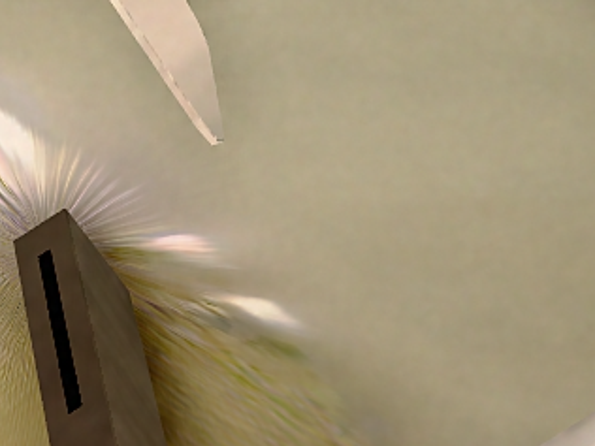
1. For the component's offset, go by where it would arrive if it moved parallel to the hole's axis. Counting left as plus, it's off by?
-32.4 mm
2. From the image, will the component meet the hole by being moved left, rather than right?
Yes
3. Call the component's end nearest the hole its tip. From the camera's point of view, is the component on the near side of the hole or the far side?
The far side.
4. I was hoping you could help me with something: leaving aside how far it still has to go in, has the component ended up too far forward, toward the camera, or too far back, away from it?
back
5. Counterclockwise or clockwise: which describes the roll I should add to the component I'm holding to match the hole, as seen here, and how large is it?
Counterclockwise, 3°.
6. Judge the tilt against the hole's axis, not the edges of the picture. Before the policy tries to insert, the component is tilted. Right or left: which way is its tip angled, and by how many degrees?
Left, 2 degrees
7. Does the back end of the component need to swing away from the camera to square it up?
No
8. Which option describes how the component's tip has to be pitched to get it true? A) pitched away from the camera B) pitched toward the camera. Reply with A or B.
A
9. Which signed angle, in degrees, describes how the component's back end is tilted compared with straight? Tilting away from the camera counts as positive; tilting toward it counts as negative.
+2°
